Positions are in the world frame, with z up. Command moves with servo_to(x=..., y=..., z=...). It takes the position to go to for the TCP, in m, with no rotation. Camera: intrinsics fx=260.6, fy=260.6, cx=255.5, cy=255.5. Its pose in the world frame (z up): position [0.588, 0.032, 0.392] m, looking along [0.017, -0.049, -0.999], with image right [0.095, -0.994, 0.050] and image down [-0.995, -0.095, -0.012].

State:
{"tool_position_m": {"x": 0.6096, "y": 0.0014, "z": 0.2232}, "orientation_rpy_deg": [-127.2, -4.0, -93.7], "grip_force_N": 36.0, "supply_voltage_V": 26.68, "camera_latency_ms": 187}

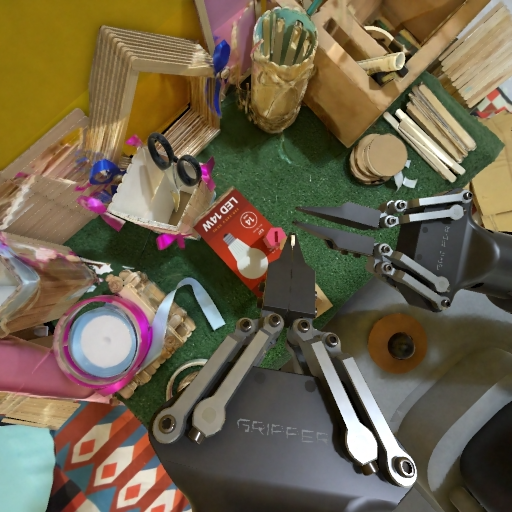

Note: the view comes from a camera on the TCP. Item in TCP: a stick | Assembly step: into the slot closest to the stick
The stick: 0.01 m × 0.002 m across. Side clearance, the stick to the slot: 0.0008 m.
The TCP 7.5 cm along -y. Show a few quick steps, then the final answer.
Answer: Now at {"x": 0.6096, "y": 0.0014, "z": 0.2232}
Move by {"x": 0.0000, "y": -0.0750, "z": 0.0000}
x: 0.6096 + 0.0000 = 0.6096
y: 0.0014 - 0.0750 = -0.0736
z: 0.2232 + 0.0000 = 0.2232
Final answer: servo_to(x=0.6096, y=-0.0736, z=0.2232)

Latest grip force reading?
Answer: 36.0 N
